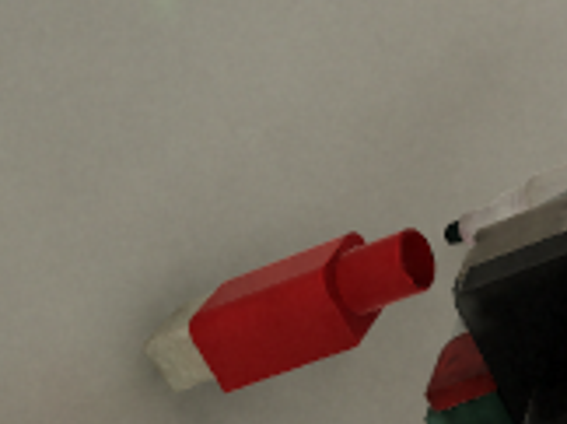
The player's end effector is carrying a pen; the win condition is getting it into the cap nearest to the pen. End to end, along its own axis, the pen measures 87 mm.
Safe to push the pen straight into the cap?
Not yet. Swing the pen's back end 2° up in the image, pivoting on its leading end. Shift the pen 1.6 mm down in the image and 6.2 mm toward the camera. Then push it straight in.
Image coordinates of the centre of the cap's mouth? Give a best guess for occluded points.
[417, 259]
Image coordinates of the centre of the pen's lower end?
[446, 236]
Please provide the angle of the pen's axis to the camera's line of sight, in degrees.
60°
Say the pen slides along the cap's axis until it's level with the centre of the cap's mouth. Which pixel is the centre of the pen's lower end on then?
[436, 240]
